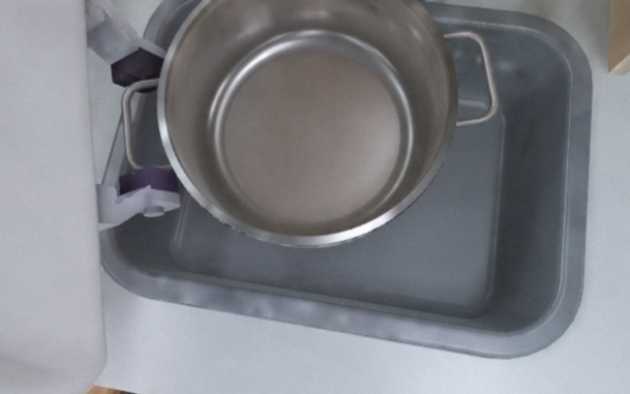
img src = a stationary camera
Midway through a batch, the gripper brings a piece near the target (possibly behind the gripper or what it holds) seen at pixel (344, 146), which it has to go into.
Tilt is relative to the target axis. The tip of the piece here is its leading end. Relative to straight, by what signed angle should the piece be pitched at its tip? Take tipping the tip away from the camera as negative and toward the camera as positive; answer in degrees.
+4.9°
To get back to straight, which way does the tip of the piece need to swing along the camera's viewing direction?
Toward the camera
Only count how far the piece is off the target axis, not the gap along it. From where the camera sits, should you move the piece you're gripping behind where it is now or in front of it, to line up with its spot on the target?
In front
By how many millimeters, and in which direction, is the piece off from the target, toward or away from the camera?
5 mm away from the camera
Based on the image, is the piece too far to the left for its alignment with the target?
Yes
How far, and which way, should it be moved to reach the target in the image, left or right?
16 mm right
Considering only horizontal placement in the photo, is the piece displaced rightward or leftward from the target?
It's displaced leftward.
